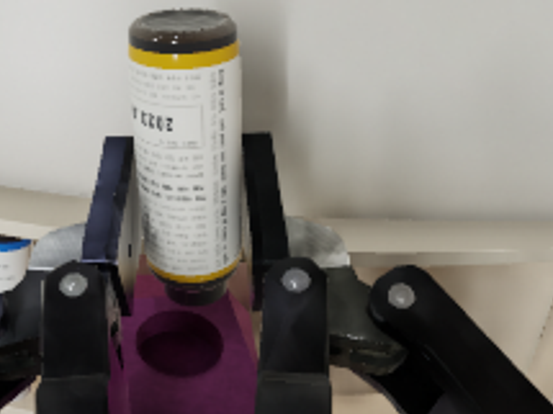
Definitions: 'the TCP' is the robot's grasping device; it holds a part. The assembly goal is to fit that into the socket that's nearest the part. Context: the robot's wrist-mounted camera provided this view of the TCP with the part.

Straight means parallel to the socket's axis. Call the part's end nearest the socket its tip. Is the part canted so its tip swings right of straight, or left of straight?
Right
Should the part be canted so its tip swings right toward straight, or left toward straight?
Left
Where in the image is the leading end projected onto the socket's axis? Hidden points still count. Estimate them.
x=186, y=285
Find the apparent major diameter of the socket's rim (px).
88
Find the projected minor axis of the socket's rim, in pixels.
67
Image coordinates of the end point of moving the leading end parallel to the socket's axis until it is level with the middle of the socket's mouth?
x=187, y=342
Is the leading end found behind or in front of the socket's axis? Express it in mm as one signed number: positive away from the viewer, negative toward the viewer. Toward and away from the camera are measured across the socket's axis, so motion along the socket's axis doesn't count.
0
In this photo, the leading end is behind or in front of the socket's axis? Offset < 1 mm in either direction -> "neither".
neither
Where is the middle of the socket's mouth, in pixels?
x=179, y=342
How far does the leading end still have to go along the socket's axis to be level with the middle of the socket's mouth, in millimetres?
24 mm
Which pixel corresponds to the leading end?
x=195, y=286
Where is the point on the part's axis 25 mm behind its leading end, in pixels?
x=190, y=205
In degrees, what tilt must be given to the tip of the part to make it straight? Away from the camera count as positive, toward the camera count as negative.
+6.3°
